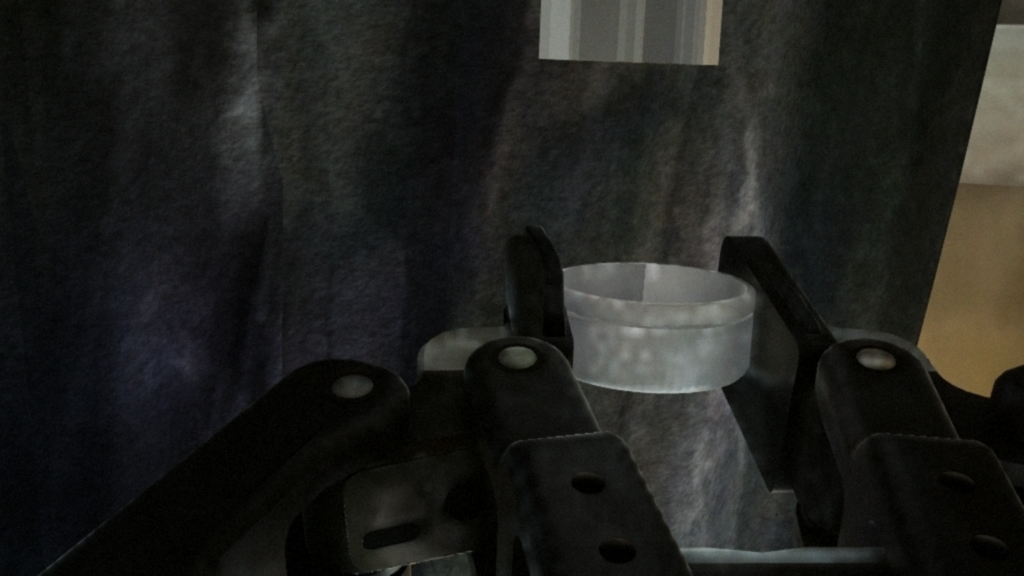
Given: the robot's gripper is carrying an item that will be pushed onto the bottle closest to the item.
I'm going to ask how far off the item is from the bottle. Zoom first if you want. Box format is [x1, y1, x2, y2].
[450, 20, 900, 470]
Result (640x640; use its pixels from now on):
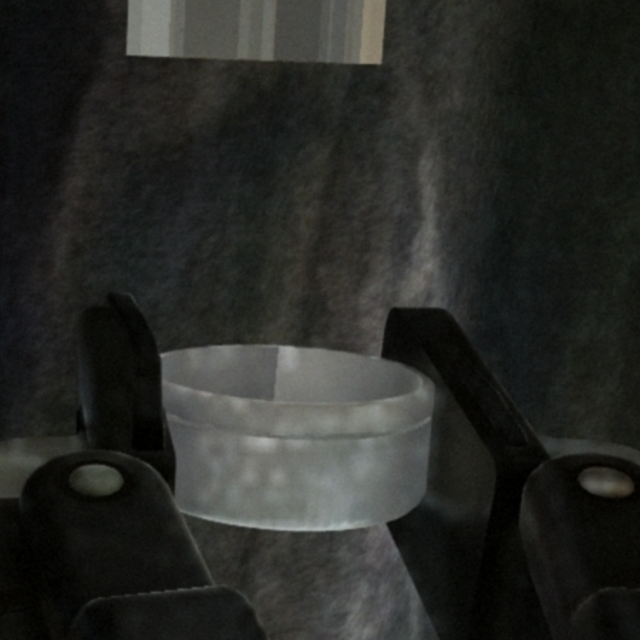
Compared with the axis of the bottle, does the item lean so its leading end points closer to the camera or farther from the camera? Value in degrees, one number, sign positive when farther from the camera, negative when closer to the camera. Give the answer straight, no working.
-1
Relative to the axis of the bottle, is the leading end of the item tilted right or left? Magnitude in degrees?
0 degrees
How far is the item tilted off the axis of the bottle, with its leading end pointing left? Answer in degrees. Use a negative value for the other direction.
0
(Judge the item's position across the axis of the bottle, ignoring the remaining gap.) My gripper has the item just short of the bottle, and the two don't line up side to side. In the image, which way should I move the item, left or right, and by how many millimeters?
Left, 4.6 mm
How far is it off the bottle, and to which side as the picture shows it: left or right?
4.6 mm to the right
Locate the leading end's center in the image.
(286, 372)
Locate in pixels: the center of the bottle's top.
(254, 60)
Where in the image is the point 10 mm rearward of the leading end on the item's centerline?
(280, 470)
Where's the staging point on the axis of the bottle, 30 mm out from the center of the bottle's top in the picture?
(237, 379)
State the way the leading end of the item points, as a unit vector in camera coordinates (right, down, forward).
[0.03, -0.98, -0.21]
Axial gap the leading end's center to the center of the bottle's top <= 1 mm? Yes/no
No
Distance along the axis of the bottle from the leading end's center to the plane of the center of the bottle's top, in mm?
29.8 mm
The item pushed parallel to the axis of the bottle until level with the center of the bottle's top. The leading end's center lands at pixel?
(304, 61)
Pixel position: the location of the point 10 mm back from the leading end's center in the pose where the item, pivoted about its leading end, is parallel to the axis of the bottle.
(280, 471)
